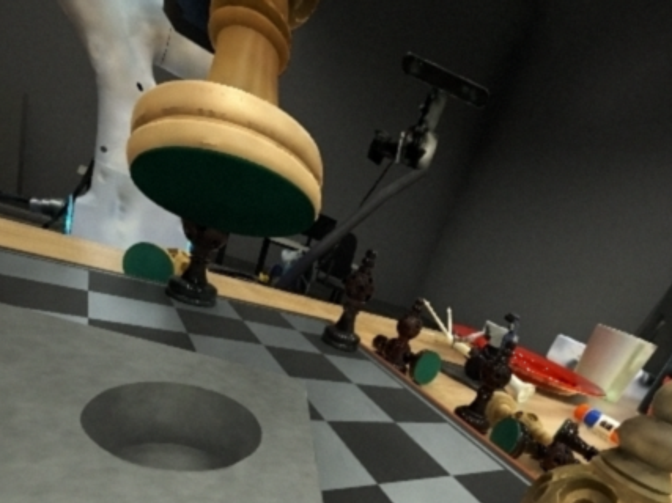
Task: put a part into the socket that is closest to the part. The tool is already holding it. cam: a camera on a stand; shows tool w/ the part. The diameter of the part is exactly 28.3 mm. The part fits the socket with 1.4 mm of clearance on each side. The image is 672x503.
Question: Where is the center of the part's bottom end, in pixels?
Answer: (229, 204)

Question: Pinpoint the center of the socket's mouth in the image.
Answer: (182, 419)

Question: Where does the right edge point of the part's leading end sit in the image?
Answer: (315, 228)

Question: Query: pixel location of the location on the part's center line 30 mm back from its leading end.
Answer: (249, 20)

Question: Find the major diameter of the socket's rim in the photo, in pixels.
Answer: 182 px

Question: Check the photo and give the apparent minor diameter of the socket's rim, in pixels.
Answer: 88 px

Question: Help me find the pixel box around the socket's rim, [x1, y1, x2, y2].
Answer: [80, 381, 262, 471]

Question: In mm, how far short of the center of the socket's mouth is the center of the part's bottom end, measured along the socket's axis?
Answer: 41 mm

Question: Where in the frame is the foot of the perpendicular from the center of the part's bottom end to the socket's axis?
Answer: (233, 205)

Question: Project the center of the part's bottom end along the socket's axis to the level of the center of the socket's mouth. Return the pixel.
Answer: (179, 419)

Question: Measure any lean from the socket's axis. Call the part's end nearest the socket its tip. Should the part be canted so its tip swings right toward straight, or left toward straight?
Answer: Left

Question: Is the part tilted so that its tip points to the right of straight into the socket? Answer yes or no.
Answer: yes

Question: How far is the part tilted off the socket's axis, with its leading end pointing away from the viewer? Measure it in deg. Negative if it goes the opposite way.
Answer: -24

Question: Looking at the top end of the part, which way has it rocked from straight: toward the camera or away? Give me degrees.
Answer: Away from the camera, 24°
